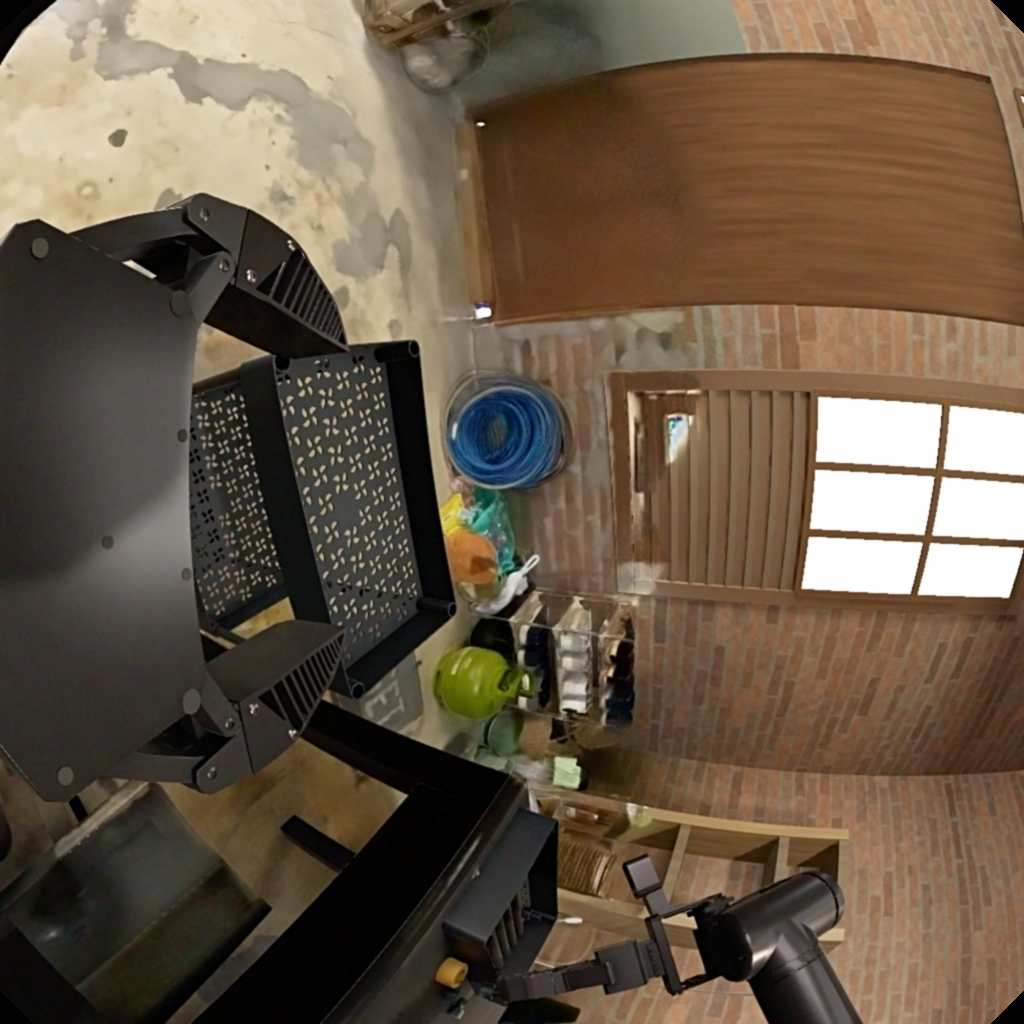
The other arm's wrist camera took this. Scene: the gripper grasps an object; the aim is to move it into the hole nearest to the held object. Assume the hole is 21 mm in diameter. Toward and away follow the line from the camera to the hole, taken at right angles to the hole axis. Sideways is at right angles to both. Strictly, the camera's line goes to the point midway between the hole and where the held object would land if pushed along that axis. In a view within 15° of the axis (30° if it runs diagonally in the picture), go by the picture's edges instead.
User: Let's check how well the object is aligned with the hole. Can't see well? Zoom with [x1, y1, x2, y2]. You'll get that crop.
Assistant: [430, 924, 530, 1024]
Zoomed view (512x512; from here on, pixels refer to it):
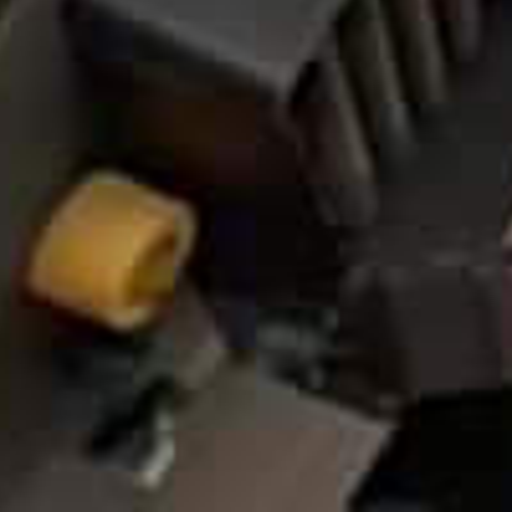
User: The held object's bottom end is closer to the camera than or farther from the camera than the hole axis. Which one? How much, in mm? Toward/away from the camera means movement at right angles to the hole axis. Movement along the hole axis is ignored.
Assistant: Unclear from this view: somewhere between 21.0 mm closer and 4.0 mm closer. A closer look or another angle would help.
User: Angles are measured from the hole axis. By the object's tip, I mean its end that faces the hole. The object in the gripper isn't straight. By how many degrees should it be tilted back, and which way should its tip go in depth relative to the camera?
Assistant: 8.8°, tip away from the camera
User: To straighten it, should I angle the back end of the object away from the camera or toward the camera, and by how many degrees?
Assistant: Toward the camera, 8.8 degrees
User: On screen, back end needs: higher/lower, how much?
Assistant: Lower, 12.9°
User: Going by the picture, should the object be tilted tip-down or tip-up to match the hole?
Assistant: tip-up
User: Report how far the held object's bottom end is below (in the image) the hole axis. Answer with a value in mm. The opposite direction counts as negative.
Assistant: 4.4
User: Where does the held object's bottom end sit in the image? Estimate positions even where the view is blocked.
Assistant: [260, 335]
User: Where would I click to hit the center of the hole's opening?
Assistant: [154, 269]
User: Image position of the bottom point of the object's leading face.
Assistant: [249, 375]
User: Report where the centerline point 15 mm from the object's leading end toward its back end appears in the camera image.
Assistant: [329, 349]
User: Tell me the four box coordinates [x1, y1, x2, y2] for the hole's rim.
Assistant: [129, 232, 179, 306]
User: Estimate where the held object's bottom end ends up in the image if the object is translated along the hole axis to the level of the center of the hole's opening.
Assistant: [136, 280]
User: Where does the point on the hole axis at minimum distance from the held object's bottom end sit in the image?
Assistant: [276, 323]
